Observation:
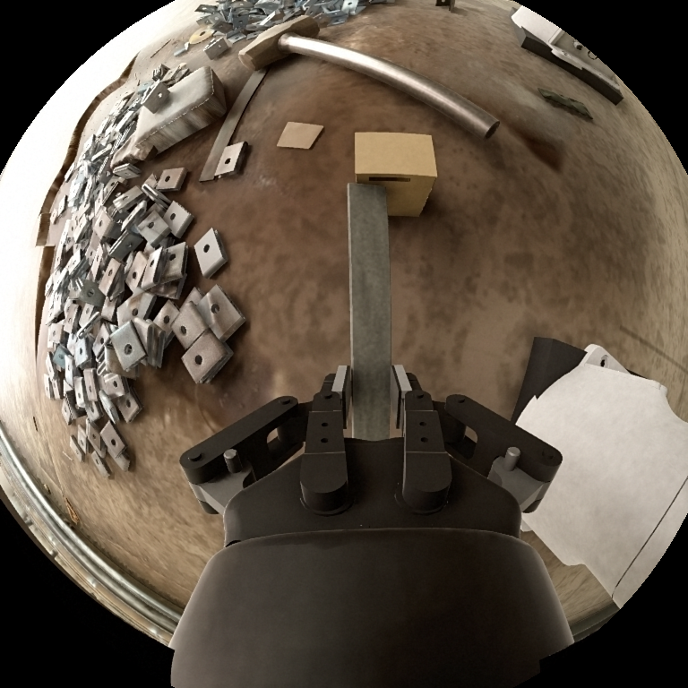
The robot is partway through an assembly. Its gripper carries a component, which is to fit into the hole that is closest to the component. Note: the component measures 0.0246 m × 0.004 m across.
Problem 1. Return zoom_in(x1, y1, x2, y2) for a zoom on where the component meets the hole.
zoom_in(240, 130, 430, 320)
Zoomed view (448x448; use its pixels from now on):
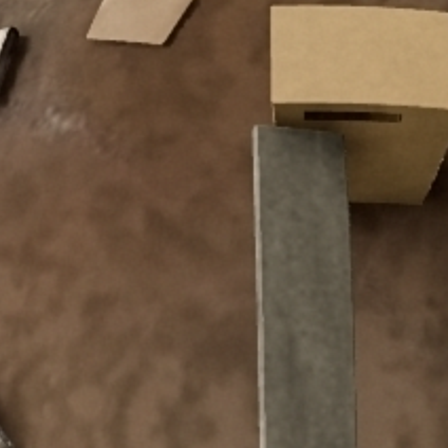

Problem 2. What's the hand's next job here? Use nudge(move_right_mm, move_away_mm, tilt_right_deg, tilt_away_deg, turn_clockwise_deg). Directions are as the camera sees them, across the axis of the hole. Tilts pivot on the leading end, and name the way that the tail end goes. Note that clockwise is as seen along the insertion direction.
nudge(14.3, -5.1, -2, -3, -17)

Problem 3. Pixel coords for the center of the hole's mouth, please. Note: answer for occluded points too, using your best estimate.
[352, 116]

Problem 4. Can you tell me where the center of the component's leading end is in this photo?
[299, 131]

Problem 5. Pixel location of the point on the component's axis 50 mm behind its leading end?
[306, 307]

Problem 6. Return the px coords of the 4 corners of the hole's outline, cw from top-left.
[303, 111], [402, 113], [400, 122], [303, 120]

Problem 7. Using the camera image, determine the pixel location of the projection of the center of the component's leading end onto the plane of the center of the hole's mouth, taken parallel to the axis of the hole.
[298, 126]
